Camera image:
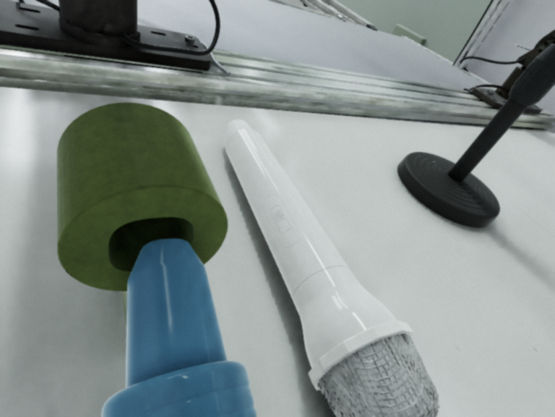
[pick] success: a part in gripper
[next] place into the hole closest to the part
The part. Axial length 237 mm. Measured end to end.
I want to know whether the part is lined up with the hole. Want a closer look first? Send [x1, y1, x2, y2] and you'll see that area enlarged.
[0, 127, 290, 417]
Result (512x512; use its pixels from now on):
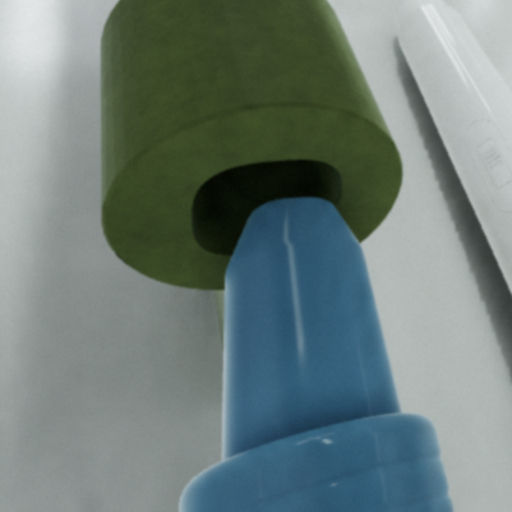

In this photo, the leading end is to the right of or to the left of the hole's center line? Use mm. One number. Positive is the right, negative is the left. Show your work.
Leading end at (291, 221), hole at (270, 209)
Gap along the axis ≈ 3.3 mm
Pushed straight in, it lands at (287, 206)
Its miss has a component of 16.5 px to the right
Scale that way ≈ 6.3 px/mm
Offset = 16.5 / 6.3 = 2.6 mm
Final answer: 2.6

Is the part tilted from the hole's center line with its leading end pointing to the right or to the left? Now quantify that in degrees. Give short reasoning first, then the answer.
Leading end at (291, 221)
30 mm back along its center line: (311, 409)
If it were straight, that would be at (335, 392)
The difference has a component of 28.8 px to the left
At about 7.85 px/mm, that's 28.8 / 7.85 = 3.7 mm
Its rear end leans asin(3.7 / 30) = 7° that way, so its leading end points to the right
Final answer: right, 7°

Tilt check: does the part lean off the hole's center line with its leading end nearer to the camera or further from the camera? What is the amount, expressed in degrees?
nearer, 8°

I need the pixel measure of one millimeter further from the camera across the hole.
3.6

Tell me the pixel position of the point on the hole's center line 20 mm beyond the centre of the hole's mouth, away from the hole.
(295, 312)

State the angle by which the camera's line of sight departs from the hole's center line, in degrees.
52°

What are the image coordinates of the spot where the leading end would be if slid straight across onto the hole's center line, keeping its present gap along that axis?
(274, 224)
